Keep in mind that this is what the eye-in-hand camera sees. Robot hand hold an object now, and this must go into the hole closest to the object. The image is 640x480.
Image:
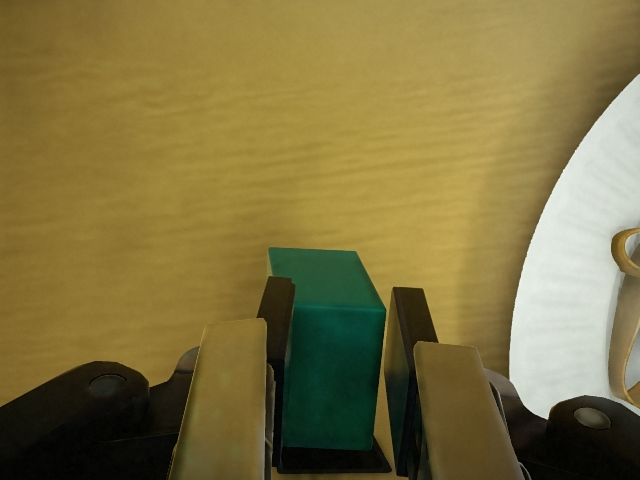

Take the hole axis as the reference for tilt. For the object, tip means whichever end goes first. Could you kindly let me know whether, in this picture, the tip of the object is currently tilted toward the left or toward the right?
The tip is tilted toward the left.
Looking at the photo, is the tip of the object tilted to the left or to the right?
To the left.
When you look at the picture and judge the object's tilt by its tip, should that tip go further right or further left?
The tip should go further right.
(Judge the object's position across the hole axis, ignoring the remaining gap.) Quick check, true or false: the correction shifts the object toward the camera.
False
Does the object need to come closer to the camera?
No.
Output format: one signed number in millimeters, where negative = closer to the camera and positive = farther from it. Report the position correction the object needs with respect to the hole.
5.9
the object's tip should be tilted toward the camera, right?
yes
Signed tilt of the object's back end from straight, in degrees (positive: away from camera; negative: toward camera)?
-13.5°
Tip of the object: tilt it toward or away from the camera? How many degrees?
Toward, 13.5°
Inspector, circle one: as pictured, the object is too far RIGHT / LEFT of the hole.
Left
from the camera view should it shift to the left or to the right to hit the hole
to the right
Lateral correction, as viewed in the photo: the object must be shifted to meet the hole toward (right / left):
Right
